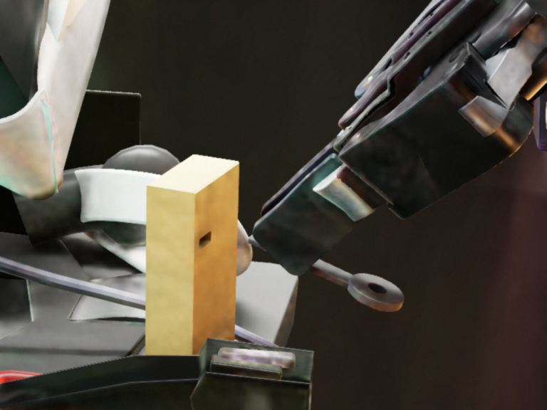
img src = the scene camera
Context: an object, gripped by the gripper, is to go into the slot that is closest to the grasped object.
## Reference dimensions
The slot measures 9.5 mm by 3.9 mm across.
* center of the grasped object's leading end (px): [251, 236]
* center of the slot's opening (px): [205, 240]
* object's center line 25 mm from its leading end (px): [322, 268]
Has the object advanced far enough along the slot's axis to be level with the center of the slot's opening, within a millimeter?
no
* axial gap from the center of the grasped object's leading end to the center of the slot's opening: 16 mm
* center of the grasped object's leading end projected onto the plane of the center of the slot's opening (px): [206, 228]
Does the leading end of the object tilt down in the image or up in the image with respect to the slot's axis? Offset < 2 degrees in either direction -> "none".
up
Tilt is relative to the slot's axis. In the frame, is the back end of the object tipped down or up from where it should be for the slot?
down
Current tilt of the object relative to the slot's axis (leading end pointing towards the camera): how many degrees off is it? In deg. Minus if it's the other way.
8
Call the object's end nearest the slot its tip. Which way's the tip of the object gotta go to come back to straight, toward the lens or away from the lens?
Away
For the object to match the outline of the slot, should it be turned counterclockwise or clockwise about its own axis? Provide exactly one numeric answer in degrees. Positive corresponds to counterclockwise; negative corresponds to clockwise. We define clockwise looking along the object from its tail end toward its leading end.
2
